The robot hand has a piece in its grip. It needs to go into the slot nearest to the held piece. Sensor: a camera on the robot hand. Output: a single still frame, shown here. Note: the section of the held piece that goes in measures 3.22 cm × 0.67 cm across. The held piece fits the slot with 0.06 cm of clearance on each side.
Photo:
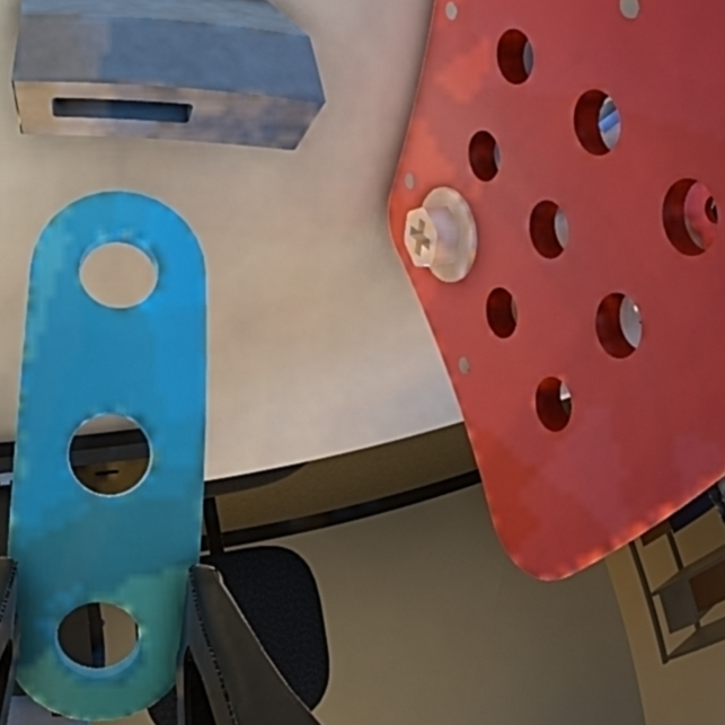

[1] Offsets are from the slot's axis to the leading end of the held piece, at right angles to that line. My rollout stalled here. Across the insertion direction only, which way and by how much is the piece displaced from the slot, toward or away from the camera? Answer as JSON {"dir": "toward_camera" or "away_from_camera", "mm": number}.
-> {"dir": "toward_camera", "mm": 5.0}
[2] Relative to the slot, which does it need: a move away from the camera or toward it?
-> away
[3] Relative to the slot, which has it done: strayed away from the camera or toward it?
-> toward
